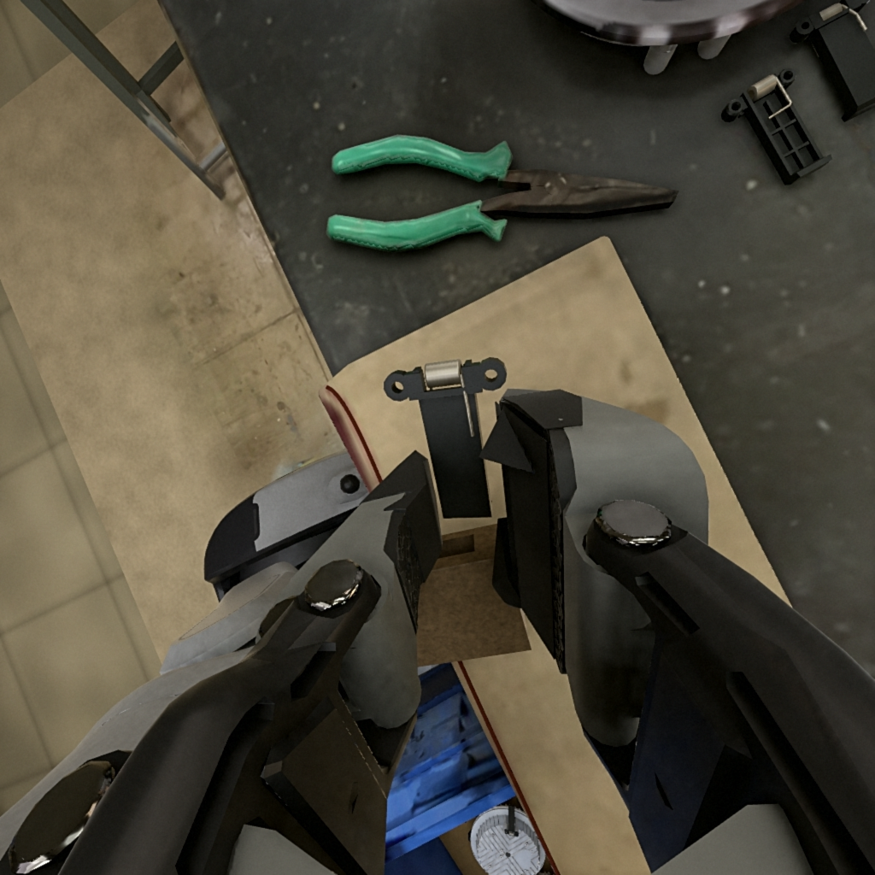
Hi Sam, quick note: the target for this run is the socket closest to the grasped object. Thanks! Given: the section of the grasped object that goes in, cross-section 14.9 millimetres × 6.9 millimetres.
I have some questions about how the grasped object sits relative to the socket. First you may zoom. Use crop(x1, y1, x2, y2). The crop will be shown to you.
crop(380, 330, 690, 640)
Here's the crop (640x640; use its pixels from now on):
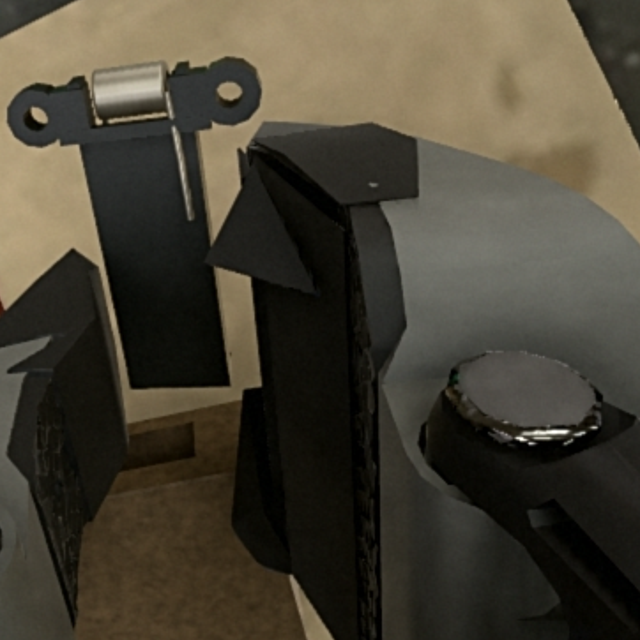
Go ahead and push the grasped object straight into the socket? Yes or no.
No. Tilt the grasped object's tail end 6.0 degrees left and 5.0 degrees away from the camera, pivoting on its leading end. Roll it 7.8 degrees counterclockwise, as seen from its tail end. Move the grasped object 9.2 mm left and 7.6 mm away from the camera. Then guide it straight in.
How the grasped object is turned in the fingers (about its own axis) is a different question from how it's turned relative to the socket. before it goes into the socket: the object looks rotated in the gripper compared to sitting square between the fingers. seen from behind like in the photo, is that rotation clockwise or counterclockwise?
clockwise
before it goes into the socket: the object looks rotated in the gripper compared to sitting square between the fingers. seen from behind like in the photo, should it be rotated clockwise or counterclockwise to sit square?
counterclockwise
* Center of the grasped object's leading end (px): (183, 381)
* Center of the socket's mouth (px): (145, 448)
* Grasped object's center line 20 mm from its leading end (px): (163, 266)
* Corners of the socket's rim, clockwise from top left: (99, 441), (193, 421), (195, 456), (94, 477)
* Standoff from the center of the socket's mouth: 15.2 mm
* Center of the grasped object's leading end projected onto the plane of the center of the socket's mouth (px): (208, 459)
